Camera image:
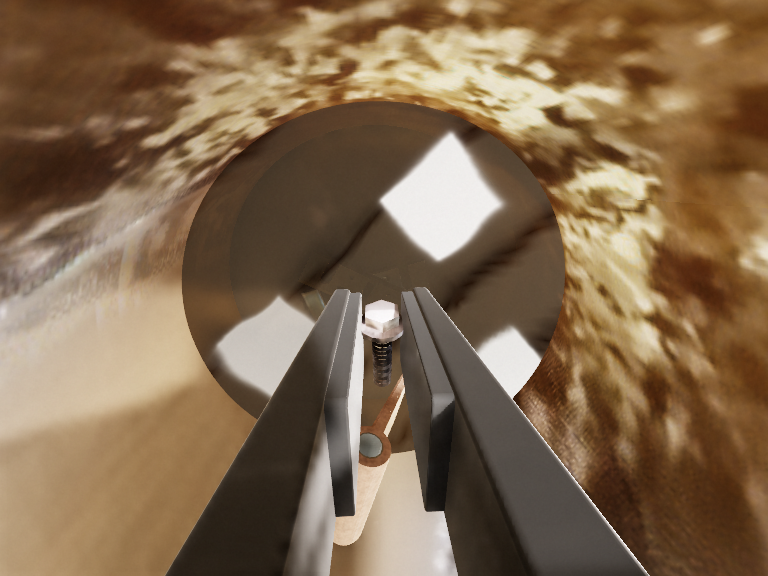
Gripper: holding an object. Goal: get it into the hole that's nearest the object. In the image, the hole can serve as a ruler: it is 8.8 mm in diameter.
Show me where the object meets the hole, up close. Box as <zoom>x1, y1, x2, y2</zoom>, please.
<zoom>300, 300, 510, 510</zoom>
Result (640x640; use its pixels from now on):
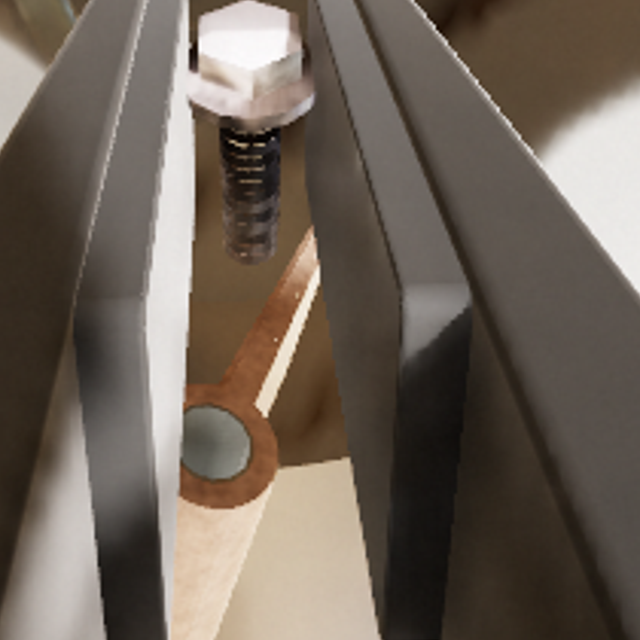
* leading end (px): (250,246)
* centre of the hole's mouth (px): (211,441)
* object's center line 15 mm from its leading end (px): (250,140)
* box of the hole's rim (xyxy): [173, 406, 250, 479]
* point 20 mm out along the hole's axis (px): (258,301)
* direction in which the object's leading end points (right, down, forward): [0.00, 0.84, 0.54]
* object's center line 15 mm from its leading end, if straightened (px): (290,123)
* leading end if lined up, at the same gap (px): (270,266)
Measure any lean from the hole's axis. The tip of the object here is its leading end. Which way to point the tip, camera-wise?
Toward the camera.
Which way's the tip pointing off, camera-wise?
Away from the camera.
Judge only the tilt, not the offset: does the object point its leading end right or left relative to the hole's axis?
right
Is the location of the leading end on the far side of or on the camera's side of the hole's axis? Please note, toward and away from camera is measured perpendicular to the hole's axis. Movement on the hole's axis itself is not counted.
far side
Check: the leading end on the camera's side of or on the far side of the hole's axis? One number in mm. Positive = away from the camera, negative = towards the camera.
2
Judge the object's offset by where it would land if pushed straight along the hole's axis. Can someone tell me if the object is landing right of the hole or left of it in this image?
It's landing left of it.
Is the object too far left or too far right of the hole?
left
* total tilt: 19°
